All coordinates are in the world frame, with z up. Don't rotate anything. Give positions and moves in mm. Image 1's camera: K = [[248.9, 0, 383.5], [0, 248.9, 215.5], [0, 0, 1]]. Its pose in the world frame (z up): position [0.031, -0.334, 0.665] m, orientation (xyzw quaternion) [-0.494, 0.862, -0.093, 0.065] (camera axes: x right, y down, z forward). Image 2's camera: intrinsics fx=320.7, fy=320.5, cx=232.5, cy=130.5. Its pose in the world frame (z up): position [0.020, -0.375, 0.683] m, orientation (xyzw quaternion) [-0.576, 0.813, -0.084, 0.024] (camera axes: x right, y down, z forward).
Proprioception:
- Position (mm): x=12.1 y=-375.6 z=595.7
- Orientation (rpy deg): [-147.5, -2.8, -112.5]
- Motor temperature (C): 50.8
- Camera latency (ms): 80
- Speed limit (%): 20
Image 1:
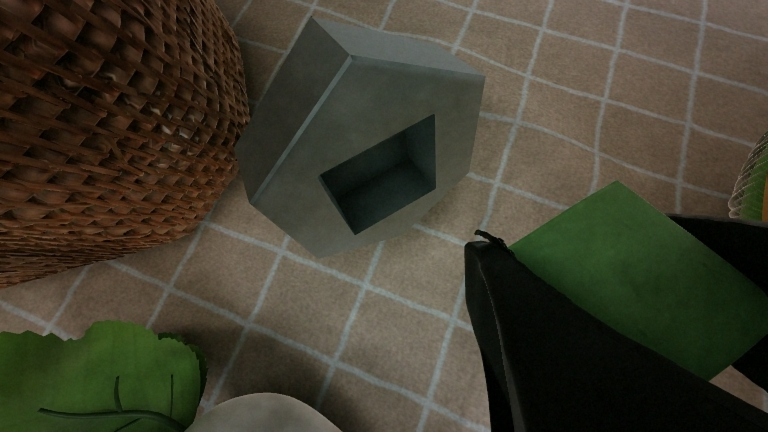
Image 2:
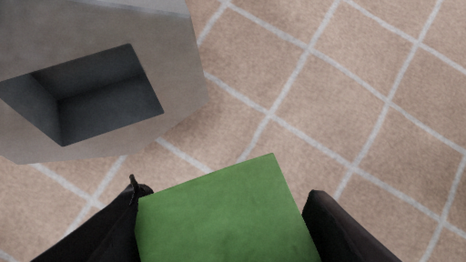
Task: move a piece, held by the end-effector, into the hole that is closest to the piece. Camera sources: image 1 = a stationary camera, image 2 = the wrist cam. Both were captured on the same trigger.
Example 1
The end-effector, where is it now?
x=12.1 y=-375.6 z=595.7
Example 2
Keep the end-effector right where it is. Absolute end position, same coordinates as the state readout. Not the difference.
x=12.1 y=-375.6 z=595.7
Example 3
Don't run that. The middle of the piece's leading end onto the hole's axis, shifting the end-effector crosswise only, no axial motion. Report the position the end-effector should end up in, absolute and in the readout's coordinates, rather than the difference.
x=14.0 y=-351.7 z=601.2
